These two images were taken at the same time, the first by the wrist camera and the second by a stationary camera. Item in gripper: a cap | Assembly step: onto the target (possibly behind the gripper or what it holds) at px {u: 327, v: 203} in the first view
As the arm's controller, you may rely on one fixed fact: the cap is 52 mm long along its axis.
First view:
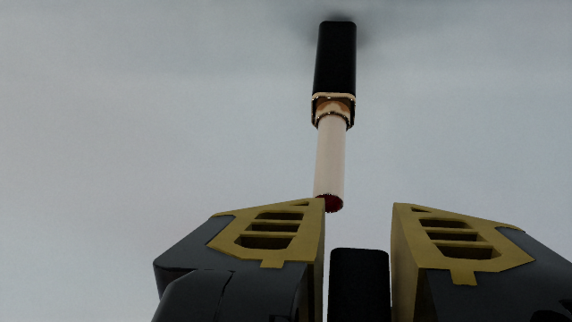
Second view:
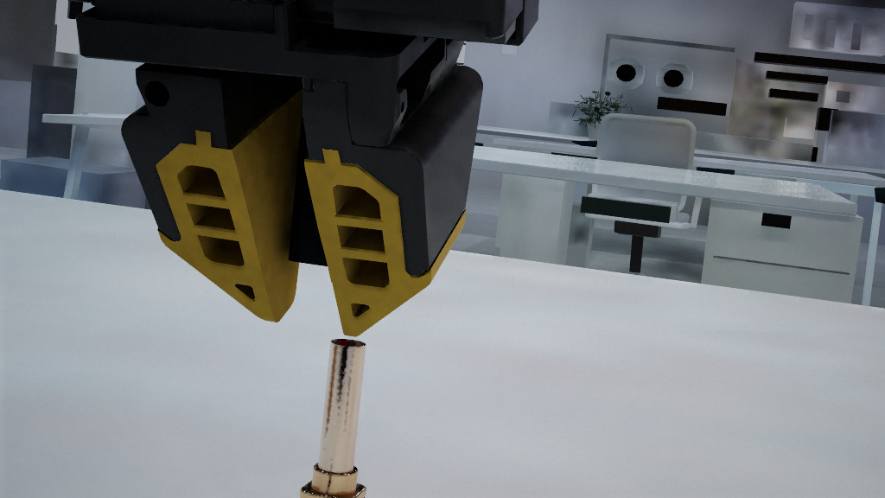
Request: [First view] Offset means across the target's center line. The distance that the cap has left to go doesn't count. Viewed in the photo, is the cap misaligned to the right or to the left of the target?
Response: Right
